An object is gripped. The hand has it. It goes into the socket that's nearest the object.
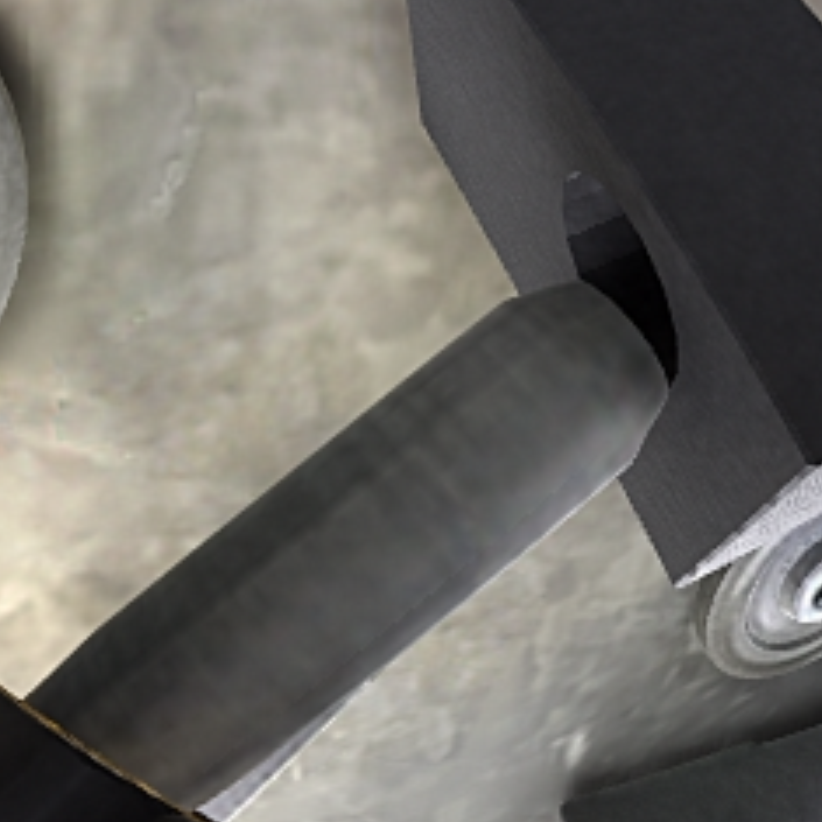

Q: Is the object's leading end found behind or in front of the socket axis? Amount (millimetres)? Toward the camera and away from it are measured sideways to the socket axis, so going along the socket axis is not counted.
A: In front, 6 mm
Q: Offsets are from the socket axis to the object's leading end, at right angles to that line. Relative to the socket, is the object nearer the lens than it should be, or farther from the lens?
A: Nearer
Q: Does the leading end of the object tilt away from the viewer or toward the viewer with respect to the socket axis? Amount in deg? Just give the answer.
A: Away, 1°
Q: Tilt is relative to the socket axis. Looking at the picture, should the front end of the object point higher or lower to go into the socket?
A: lower
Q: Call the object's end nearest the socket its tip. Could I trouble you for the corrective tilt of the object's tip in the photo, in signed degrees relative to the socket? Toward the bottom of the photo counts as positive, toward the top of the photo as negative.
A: +15°
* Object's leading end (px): (616, 340)
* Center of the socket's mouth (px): (616, 282)
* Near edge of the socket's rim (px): (653, 262)
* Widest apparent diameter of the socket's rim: 236 px
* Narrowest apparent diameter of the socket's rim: 74 px
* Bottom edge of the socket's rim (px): (664, 391)
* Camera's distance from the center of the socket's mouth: 11.9 cm
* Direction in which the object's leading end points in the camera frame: [0.77, -0.63, 0.08]
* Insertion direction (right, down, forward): [0.91, -0.41, 0.06]
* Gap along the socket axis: 5 mm
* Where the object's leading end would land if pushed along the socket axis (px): (651, 324)
